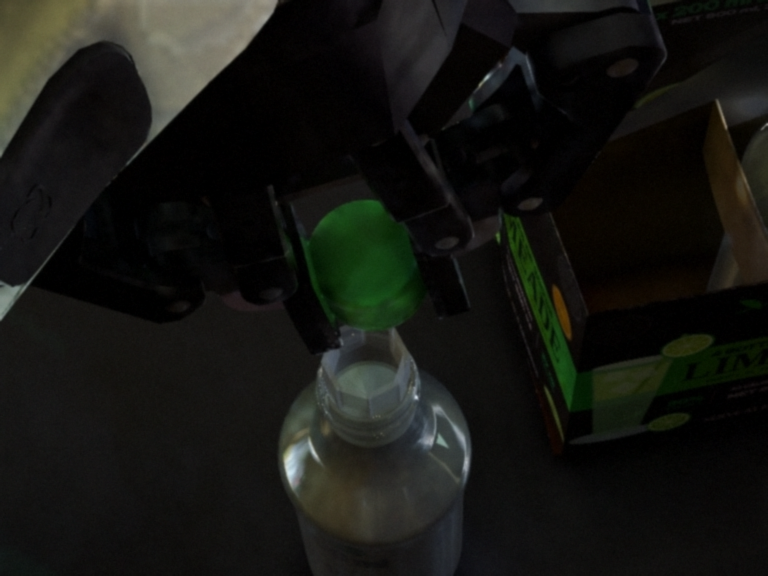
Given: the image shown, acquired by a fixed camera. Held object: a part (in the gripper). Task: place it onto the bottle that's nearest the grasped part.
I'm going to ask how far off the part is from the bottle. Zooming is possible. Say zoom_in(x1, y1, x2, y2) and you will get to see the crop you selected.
zoom_in(190, 150, 480, 440)
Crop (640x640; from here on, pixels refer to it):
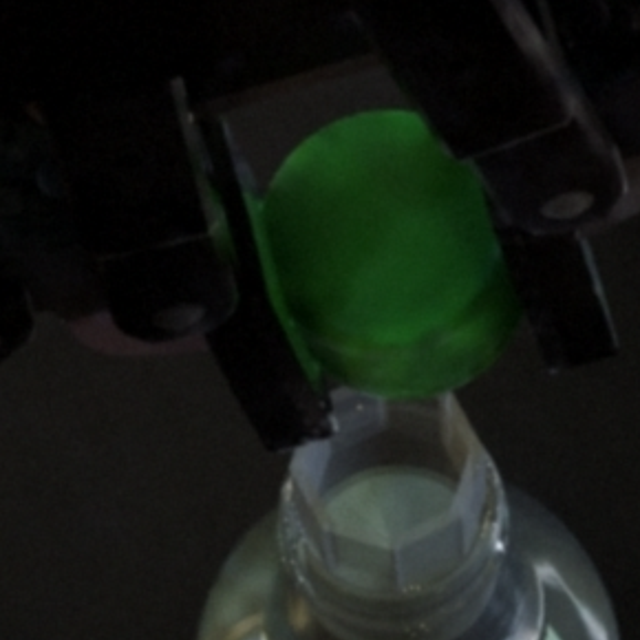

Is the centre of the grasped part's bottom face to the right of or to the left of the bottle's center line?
right

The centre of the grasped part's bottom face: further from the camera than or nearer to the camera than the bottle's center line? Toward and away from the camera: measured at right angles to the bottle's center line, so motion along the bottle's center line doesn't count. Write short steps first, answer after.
Leading end at (409, 286), bottle at (386, 459)
Gap along the axis ≈ 13.3 mm
Pushed straight on, it lands at (413, 336)
Its miss has a component of 119.3 px further from the camera
Scale that way ≈ 8.86 px/mm
Offset = 119.3 / 8.86 = 13.5 mm
=> further

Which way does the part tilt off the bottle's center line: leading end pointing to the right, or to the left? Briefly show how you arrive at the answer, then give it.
Leading end at (409, 286)
10 mm back along its center line: (393, 250)
If it were straight, that would be at (405, 247)
The difference has a component of 13.0 px to the left
At about 9.97 px/mm, that's 13.0 / 9.97 = 1.3 mm
Its upper end leans asin(1.3 / 10) = 7° that way, so its leading end points to the right
=> right

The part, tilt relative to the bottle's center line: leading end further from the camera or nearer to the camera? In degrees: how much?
1° further
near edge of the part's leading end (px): (420, 401)
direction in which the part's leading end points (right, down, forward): [0.16, 0.35, 0.92]
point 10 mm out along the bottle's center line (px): (383, 423)
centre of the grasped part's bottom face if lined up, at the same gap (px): (381, 411)
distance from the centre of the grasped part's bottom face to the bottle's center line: 14.0 mm
